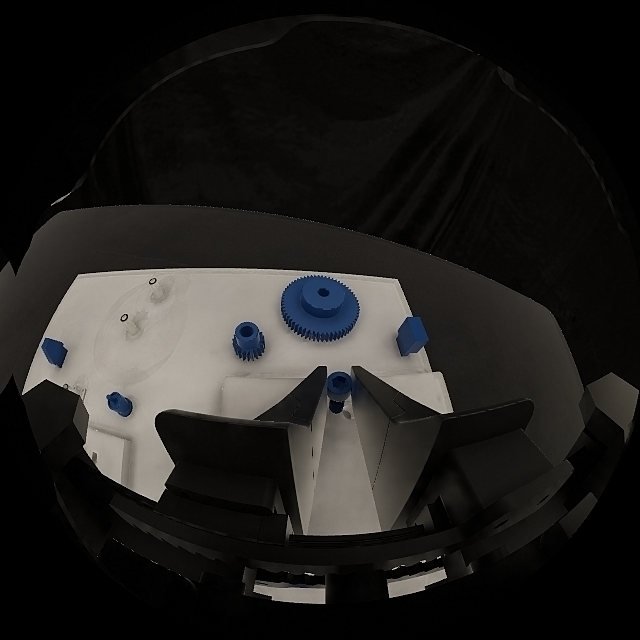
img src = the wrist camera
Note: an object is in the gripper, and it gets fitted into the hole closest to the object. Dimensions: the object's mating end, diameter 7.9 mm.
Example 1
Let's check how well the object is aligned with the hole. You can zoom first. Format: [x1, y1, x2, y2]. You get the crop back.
[290, 350, 390, 450]
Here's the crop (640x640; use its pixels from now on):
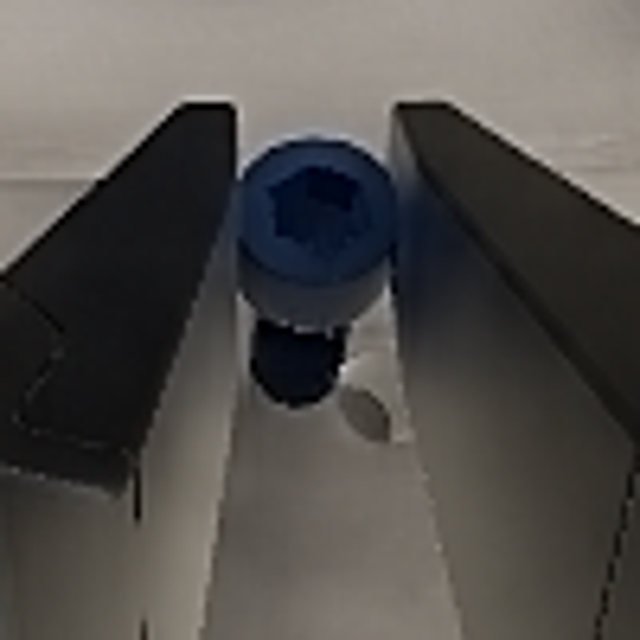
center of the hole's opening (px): (386, 395)
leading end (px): (295, 365)
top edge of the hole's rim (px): (383, 348)
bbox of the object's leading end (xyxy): [249, 325, 341, 407]
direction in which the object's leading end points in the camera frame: [0.00, 0.72, 0.70]
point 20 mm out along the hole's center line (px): (455, 330)
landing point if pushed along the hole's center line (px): (281, 383)
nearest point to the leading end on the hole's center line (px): (404, 378)

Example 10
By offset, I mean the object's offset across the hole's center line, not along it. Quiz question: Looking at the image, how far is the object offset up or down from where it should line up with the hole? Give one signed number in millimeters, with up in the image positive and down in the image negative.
+1.0 mm

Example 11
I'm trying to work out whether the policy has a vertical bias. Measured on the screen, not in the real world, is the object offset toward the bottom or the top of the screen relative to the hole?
Top

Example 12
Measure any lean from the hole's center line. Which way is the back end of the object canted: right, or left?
It's canted left.

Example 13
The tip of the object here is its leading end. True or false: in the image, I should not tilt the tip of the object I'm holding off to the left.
False

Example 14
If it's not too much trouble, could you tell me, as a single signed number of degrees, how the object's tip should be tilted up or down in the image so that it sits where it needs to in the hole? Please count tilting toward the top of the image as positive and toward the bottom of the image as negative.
+8°

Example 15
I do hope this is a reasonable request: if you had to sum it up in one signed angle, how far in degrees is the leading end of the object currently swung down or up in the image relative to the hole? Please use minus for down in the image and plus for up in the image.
-8°
